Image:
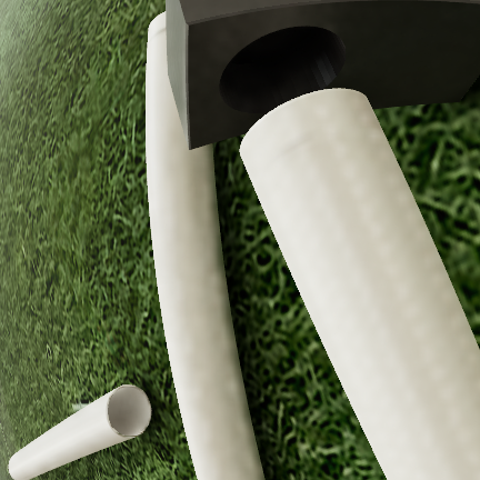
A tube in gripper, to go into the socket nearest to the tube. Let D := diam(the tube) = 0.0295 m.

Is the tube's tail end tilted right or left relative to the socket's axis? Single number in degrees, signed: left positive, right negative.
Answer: -1.2

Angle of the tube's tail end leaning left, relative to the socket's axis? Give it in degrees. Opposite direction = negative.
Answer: -1.2

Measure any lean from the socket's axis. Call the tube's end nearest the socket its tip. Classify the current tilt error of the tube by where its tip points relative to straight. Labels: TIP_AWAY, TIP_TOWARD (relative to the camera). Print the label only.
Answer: TIP_TOWARD

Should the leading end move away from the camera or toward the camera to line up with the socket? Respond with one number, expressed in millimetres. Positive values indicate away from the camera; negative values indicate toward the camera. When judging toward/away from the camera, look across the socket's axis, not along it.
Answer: 1

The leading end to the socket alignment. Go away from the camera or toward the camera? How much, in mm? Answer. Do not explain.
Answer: away, 1 mm
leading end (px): [304, 127]
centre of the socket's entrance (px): [283, 72]
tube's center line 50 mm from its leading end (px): [390, 319]
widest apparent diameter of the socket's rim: 134 px
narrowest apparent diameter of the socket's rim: 76 px
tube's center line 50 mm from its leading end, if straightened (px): [383, 317]
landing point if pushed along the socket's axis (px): [281, 71]
